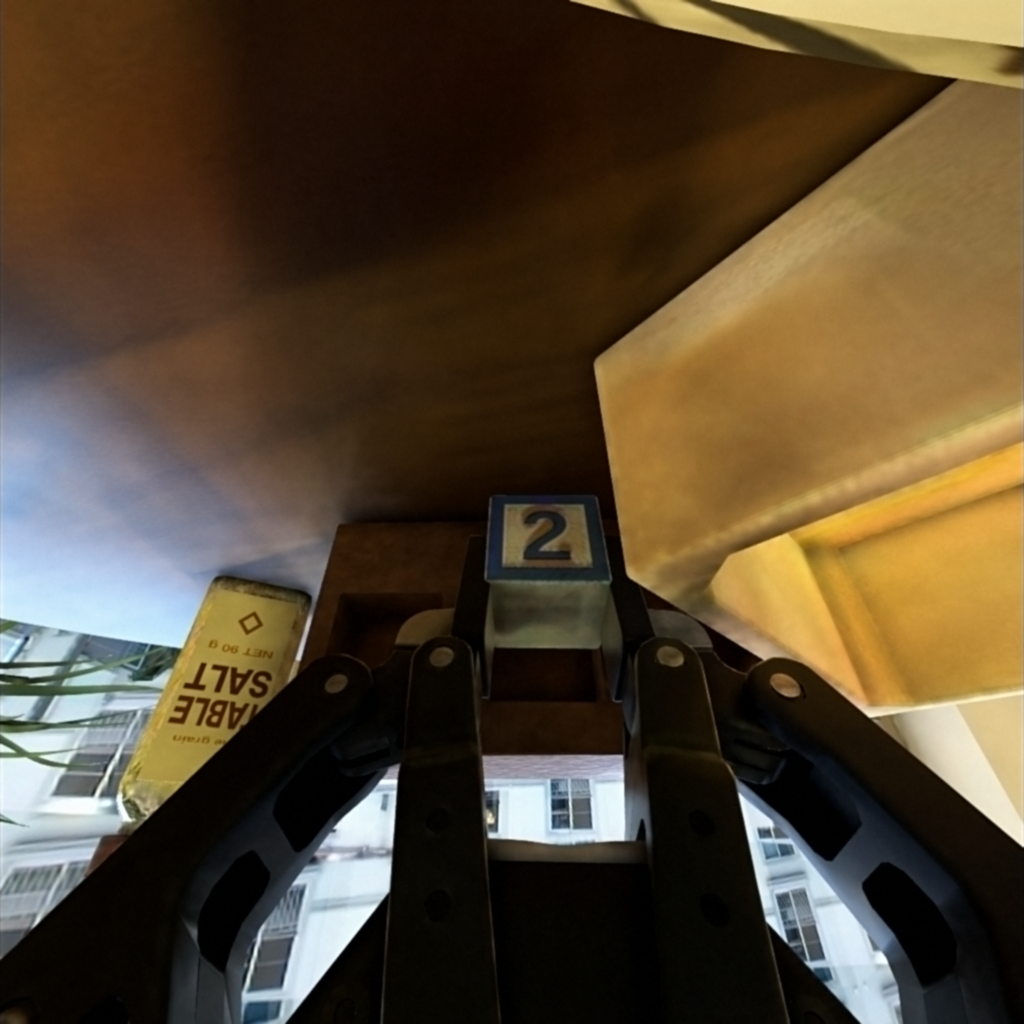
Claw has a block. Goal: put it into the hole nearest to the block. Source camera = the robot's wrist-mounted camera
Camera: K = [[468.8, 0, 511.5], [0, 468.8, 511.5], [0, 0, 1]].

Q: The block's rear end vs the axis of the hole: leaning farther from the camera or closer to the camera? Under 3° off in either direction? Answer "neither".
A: farther
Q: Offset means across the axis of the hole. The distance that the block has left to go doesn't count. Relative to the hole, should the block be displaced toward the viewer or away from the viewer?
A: Toward the viewer
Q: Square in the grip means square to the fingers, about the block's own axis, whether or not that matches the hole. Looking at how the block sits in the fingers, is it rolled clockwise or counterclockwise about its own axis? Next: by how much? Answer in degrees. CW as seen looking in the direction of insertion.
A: 0°
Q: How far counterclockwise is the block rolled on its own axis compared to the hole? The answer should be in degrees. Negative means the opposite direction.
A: -1
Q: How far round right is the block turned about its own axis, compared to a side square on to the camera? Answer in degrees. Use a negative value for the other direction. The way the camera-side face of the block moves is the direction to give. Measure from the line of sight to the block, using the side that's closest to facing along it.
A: 4
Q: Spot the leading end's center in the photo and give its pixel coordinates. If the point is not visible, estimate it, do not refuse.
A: (543, 603)
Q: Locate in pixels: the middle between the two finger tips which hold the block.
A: (544, 561)
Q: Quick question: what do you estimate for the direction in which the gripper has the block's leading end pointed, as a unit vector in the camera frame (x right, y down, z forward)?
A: [0.02, 0.73, 0.69]
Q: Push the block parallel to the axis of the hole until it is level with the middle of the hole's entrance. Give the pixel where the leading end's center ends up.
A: (542, 617)
